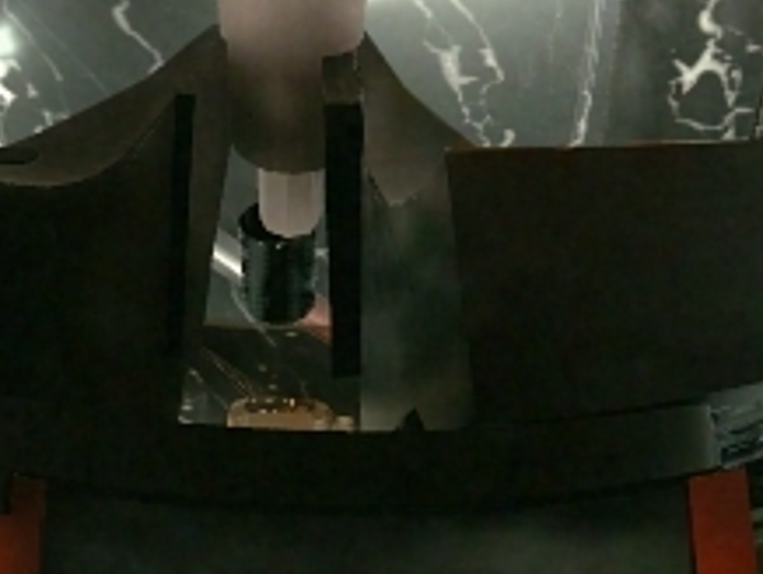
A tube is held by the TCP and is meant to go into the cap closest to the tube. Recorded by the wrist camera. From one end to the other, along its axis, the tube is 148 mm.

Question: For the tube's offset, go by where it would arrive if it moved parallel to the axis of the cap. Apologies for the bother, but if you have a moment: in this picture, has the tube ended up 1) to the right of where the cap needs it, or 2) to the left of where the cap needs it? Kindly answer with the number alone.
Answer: 1
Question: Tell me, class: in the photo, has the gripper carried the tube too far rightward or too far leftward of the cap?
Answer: It has carried it too far rightward.
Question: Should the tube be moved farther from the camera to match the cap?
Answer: Yes
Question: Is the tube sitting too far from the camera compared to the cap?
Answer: No
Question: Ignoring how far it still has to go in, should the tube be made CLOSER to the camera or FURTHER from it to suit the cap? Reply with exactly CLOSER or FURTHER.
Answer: FURTHER
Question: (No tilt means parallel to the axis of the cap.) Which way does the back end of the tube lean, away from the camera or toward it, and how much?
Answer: Toward the camera, 10 degrees.
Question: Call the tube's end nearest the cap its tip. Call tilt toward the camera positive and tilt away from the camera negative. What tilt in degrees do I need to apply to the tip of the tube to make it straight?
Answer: +10°
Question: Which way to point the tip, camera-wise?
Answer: Toward the camera.
